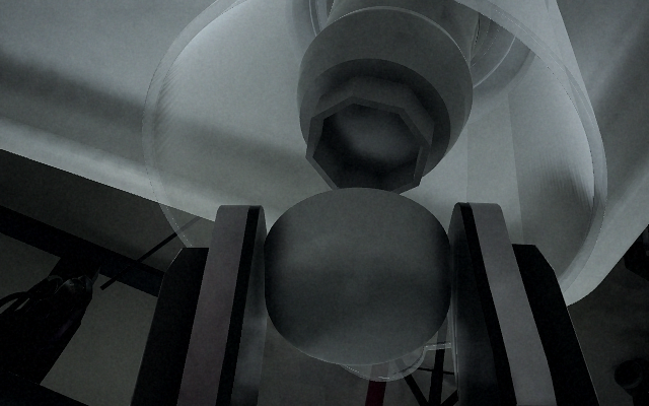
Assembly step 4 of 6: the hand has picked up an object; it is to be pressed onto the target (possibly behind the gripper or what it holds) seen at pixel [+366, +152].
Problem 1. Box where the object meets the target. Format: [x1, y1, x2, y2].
[220, 0, 570, 350]
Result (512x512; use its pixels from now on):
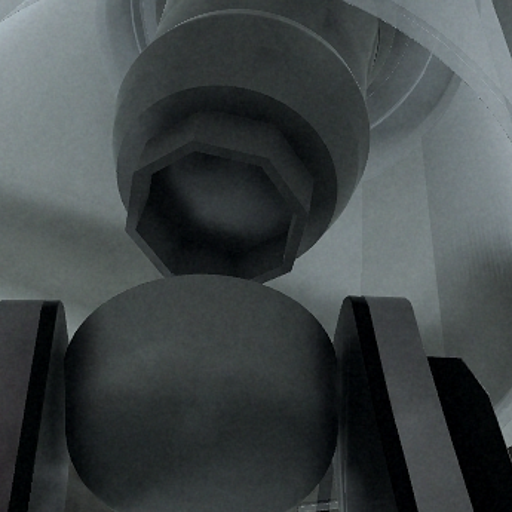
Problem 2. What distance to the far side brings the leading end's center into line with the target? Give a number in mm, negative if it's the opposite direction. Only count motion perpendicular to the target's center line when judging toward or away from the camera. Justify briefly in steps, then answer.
Leading end at [199, 381], target at [213, 222]
Gap along the axis ≈ 25.9 mm
Pushed straight on, it lands at [233, 246]
Its miss has a component of 17.7 px to the far side
Scale that way ≈ 5.99 px/mm
Offset = 17.7 / 5.99 = 3.0 mm
Answer: -3.0
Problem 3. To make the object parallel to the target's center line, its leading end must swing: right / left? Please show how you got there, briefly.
Leading end at [199, 381]
10 mm back along its center line: [201, 449]
If it were straight, that would be at [182, 448]
The difference has a component of 18.4 px right
At about 9.52 px/mm, that's 18.4 / 9.52 = 1.9 mm
Its rear end leans asin(1.9 / 10) = 11° that way, so its leading end points left
Answer: right
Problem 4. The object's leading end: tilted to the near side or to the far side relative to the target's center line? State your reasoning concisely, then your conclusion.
Leading end at [199, 381]
10 mm back along its center line: [201, 449]
If it were straight, that would be at [182, 448]
The difference has a component of 3.0 px to the near side
At about 6.1 px/mm, that's 3.0 / 6.1 = 0.5 mm
Its rear end leans asin(0.5 / 10) = 3° that way, so its leading end points to the far side
Answer: far side
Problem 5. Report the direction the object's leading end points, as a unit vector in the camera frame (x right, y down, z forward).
[0.02, -0.64, 0.77]
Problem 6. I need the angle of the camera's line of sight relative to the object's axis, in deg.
45°
